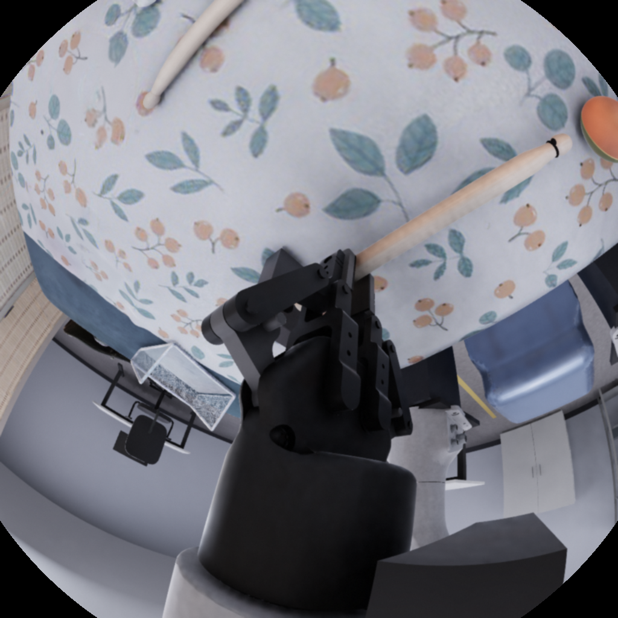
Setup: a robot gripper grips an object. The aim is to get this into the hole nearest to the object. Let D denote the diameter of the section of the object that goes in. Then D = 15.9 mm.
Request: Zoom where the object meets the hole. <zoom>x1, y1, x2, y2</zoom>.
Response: <zoom>240, 250, 340, 350</zoom>
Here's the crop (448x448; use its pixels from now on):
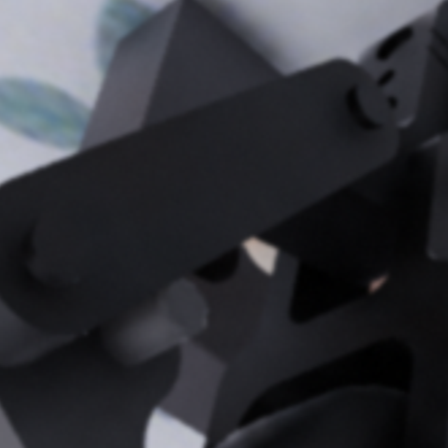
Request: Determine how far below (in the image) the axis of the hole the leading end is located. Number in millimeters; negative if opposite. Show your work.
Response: Leading end at (259, 246), hole at (204, 237)
Gap along the axis ≈ 13.2 mm
Pushed straight in, it lands at (206, 273)
Its miss has a component of 32.8 px down in the image
Scale that way ≈ 5.66 px/mm
Offset = 32.8 / 5.66 = 5.8 mm
Answer: 5.8
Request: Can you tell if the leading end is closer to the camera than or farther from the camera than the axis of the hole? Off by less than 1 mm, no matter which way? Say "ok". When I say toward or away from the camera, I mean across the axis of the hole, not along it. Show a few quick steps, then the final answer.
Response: Leading end at (259, 246), hole at (204, 237)
Gap along the axis ≈ 13.2 mm
Pushed straight in, it lands at (206, 273)
Its miss has a component of 15.9 px closer to the camera
Scale that way ≈ 3.67 px/mm
Offset = 15.9 / 3.67 = 4.3 mm
Answer: Closer
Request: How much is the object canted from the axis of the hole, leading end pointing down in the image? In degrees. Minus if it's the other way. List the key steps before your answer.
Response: Leading end at (259, 246)
10 mm back along its center line: (303, 218)
If it were straight, that would be at (302, 223)
The difference has a component of 4.4 px up in the image
At about 6.12 px/mm, that's 4.4 / 6.12 = 0.7 mm
Its back end leans asin(0.7 / 10) = 4° that way, so its leading end points down in the image
Answer: 4
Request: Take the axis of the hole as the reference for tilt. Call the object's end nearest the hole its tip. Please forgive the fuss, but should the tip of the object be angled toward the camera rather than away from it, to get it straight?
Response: No
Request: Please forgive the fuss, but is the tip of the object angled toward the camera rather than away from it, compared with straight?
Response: Yes
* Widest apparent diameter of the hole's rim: 97 px
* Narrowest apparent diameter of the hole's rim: 62 px
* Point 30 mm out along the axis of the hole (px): (329, 169)
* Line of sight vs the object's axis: 59°
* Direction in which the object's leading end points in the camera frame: [-0.74, 0.45, 0.49]
